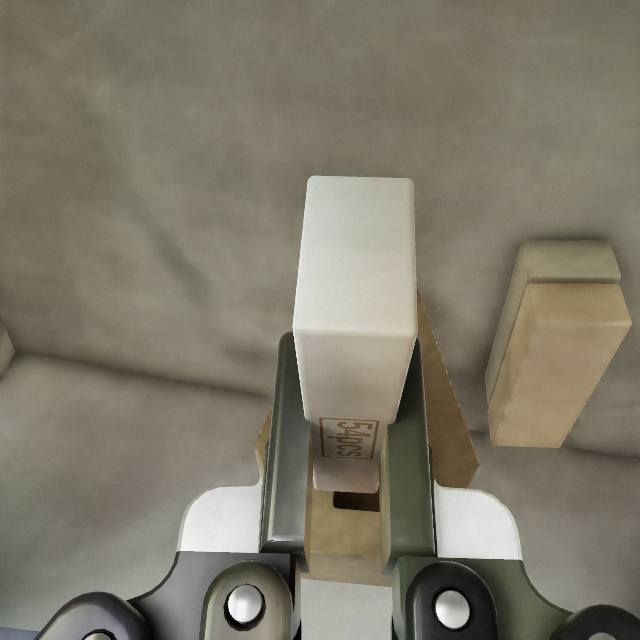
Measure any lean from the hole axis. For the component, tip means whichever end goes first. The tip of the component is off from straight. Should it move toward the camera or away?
toward

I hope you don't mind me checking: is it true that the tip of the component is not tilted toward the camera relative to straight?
Yes

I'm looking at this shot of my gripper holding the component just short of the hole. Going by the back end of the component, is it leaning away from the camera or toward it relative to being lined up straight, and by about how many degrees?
Toward the camera, 8°

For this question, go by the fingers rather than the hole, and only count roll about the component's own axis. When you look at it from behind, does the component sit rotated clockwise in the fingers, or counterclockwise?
clockwise

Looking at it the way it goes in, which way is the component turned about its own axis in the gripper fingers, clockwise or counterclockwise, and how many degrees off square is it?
2° clockwise

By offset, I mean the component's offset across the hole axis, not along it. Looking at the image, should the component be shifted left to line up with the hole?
No

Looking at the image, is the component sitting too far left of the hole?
Yes

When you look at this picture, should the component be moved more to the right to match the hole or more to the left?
right

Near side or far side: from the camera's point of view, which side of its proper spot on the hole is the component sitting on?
Near side

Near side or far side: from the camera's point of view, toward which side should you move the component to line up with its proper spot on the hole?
Far side
